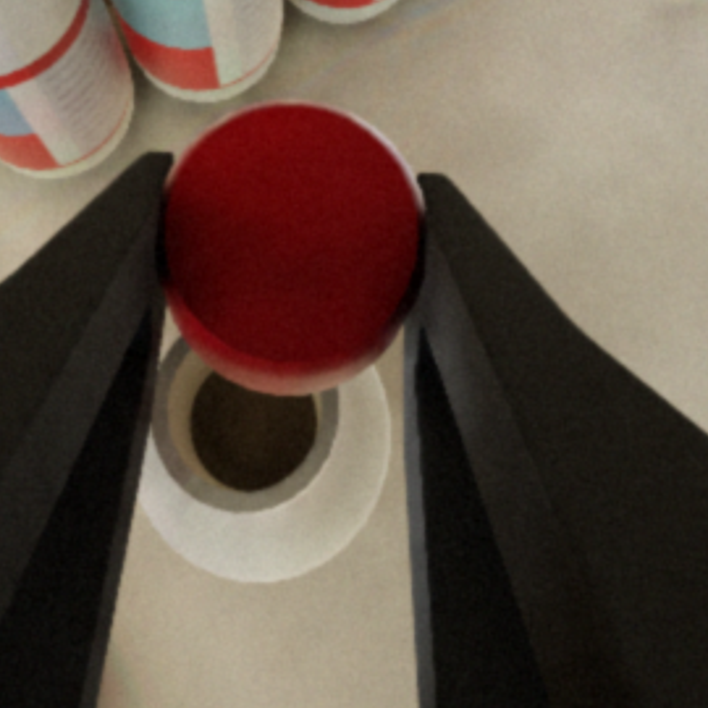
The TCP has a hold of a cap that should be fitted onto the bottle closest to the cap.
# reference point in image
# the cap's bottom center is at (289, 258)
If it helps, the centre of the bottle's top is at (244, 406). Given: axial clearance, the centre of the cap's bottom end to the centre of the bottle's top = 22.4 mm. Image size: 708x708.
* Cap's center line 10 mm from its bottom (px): (290, 238)
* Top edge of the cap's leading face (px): (289, 134)
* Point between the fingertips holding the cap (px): (291, 211)
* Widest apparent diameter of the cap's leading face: 262 px
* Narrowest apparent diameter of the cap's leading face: 253 px
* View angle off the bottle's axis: 4°
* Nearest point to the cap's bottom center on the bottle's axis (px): (235, 390)
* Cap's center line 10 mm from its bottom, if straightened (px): (288, 238)

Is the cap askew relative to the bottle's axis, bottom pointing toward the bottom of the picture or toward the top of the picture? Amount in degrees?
0°

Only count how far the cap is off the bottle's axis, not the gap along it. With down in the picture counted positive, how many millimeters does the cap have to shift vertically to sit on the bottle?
12 mm
